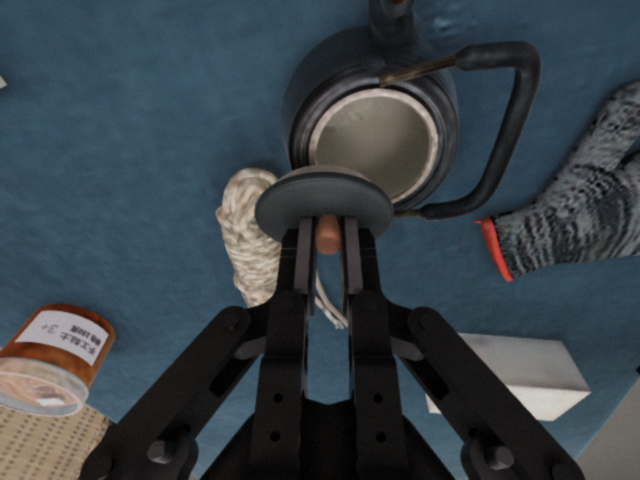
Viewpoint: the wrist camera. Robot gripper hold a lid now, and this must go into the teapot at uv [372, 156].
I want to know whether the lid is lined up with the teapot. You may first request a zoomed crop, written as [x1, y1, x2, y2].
[120, 0, 470, 350]
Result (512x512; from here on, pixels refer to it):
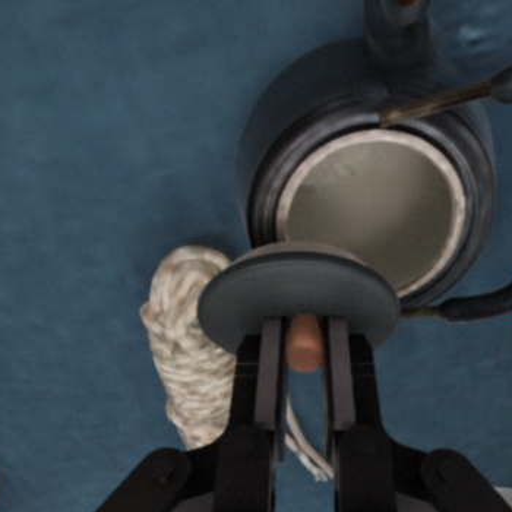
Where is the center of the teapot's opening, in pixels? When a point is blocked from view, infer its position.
[369, 228]
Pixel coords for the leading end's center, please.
[298, 290]
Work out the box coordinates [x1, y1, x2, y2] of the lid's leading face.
[222, 240, 375, 329]
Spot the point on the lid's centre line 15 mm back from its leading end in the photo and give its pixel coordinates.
[298, 331]
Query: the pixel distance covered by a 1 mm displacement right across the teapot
3.2
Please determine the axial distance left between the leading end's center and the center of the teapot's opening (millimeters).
13.5
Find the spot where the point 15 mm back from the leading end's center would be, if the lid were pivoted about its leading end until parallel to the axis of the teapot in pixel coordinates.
[298, 318]
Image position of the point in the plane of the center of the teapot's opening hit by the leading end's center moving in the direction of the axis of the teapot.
[298, 268]
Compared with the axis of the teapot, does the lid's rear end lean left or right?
left
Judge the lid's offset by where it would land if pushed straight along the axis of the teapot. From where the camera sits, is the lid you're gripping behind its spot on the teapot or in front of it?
Behind
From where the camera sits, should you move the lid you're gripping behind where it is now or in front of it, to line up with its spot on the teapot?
In front
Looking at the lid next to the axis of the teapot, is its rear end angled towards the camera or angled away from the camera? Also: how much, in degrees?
21° away
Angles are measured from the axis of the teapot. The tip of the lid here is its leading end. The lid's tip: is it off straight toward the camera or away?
Toward, by 21°.
